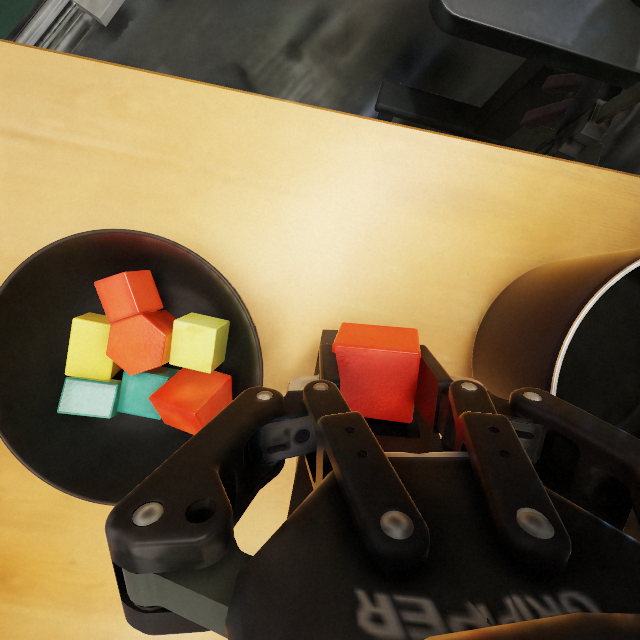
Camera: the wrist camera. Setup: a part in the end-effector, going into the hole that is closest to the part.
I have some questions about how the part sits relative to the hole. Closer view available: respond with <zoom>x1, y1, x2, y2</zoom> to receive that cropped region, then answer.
<zoom>270, 300, 450, 480</zoom>
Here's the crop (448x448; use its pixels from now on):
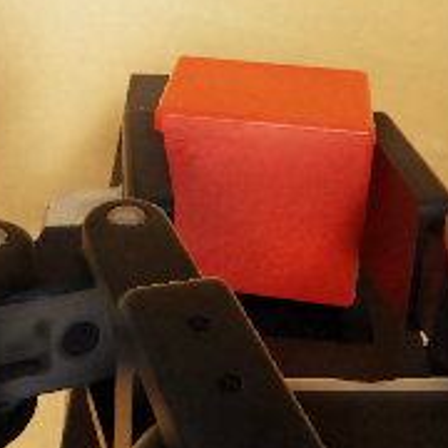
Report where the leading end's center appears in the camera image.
(255, 255)
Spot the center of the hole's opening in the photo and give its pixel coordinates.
(253, 278)
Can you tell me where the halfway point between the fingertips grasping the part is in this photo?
(254, 155)
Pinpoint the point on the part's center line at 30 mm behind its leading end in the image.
(265, 115)
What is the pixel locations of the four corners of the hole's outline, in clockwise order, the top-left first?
(151, 222), (352, 235), (375, 344), (140, 327)
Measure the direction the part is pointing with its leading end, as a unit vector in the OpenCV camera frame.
[-0.01, 0.92, 0.38]
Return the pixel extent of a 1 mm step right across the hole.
5.2
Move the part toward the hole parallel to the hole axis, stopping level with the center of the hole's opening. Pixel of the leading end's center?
(253, 275)
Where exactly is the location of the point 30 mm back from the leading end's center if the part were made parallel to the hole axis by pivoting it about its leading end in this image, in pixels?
(267, 121)
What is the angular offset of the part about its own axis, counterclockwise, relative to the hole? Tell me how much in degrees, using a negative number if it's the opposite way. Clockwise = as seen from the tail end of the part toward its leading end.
-7
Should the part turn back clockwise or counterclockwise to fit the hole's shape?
counterclockwise
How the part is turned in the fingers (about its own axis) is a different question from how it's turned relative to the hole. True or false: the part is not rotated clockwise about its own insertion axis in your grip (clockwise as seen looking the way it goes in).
False
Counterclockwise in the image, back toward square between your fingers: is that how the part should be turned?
Yes
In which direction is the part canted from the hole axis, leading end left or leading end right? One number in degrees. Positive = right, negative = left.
1
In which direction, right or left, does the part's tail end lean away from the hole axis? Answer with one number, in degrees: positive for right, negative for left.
-1
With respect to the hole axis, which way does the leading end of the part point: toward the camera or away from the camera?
Toward
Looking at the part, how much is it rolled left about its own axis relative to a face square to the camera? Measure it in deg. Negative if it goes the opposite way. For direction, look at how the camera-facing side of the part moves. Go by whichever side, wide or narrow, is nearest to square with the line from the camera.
2
